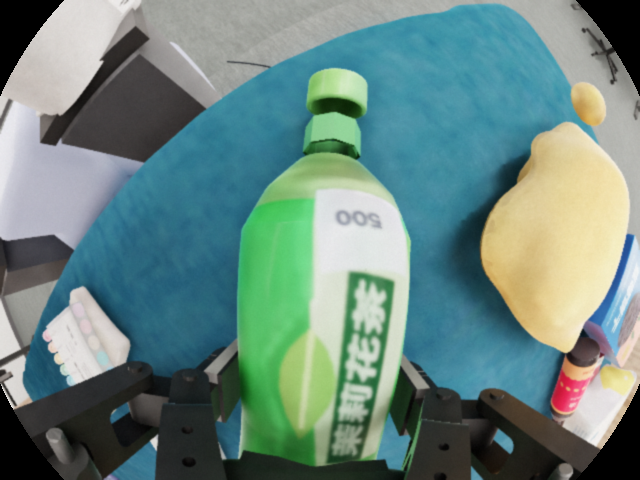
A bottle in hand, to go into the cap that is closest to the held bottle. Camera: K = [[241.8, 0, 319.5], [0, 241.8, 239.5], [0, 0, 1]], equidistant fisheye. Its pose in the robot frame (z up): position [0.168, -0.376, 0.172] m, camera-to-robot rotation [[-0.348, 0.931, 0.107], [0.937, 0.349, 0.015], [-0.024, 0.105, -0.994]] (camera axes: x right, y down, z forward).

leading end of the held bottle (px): [333, 128]
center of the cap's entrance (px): [336, 109]
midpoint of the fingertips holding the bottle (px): [317, 368]
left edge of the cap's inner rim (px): [309, 107]
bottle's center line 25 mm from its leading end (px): [330, 175]
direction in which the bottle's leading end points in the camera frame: [0.08, -0.98, 0.16]
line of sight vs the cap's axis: 65 degrees
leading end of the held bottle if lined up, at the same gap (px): [334, 132]
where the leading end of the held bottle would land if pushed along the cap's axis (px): [335, 104]
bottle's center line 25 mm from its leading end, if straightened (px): [328, 179]
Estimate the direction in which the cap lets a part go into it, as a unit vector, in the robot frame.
[-0.97, -0.26, -0.01]
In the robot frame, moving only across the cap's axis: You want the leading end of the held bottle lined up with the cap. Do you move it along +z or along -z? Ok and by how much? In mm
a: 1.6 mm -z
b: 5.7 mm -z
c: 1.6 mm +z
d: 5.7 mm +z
b
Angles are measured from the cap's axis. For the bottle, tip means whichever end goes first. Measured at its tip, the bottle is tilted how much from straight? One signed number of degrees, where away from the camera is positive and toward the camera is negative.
+15°
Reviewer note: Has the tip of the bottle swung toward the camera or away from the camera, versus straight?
The tip has swung 15° away from the camera.
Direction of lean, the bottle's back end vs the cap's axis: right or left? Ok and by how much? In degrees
right, 1 degree
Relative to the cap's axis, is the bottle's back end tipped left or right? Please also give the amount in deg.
right, 1 degree
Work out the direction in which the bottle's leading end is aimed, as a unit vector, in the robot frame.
[-0.93, -0.27, -0.27]
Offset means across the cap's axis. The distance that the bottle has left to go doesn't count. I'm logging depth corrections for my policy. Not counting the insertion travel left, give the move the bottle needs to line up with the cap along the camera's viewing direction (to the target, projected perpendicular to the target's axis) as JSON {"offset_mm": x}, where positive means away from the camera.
{"offset_mm": 5.7}
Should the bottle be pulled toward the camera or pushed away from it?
pushed
